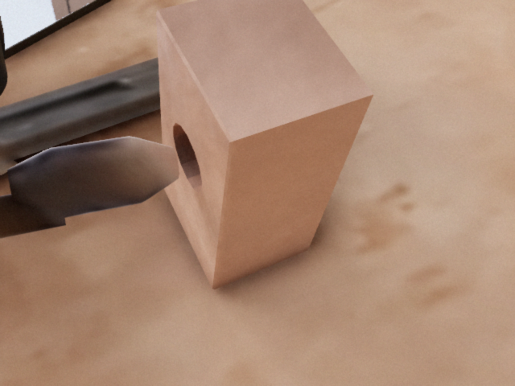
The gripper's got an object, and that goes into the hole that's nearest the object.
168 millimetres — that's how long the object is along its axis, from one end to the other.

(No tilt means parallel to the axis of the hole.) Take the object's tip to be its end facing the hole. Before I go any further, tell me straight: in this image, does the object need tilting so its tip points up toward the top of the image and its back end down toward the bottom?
Yes
